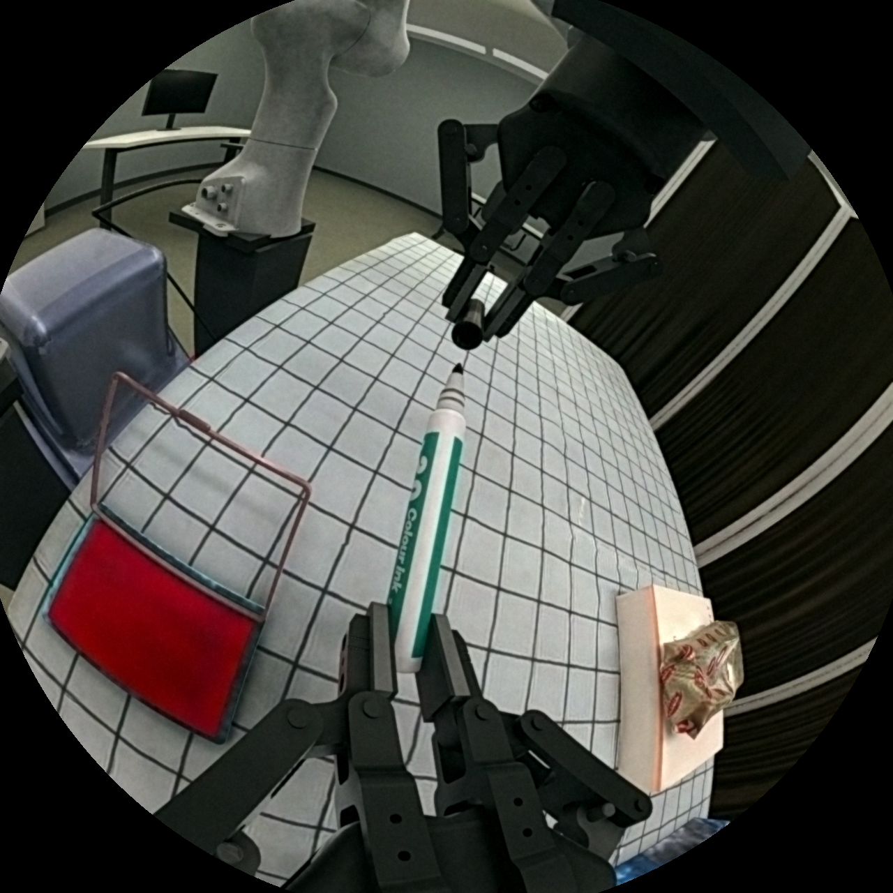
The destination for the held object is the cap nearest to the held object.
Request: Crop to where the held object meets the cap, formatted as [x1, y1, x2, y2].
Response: [410, 310, 540, 440]
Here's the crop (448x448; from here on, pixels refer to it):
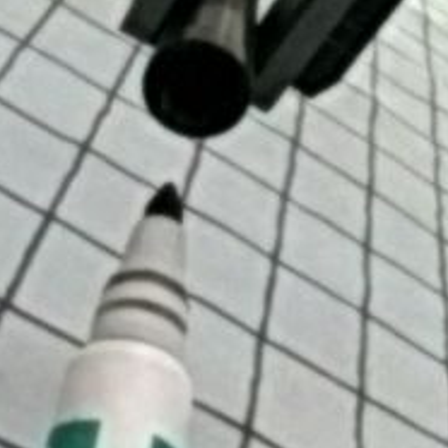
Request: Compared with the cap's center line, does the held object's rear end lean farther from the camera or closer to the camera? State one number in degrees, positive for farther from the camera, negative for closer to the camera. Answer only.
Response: 22
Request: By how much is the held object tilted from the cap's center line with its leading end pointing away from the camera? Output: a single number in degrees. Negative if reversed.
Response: -22
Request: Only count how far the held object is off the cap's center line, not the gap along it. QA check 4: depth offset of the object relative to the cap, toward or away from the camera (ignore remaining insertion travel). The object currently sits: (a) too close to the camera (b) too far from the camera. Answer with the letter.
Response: b
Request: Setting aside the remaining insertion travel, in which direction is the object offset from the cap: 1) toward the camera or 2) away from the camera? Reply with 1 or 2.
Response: 2
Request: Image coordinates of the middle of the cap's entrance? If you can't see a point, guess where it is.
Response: (196,91)
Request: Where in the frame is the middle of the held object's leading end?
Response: (170,184)
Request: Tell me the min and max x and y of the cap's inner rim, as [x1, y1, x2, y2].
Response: [152, 51, 240, 130]
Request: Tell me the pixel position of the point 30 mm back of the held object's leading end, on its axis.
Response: (130,372)
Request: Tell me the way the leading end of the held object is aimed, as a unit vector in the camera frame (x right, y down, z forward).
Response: [0.18, -0.90, 0.40]
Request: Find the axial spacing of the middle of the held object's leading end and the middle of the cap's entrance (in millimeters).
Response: 15.8 mm
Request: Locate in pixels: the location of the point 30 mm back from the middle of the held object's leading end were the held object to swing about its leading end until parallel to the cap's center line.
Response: (137,310)
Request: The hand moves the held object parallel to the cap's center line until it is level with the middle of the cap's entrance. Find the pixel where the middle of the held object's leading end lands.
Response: (183,134)
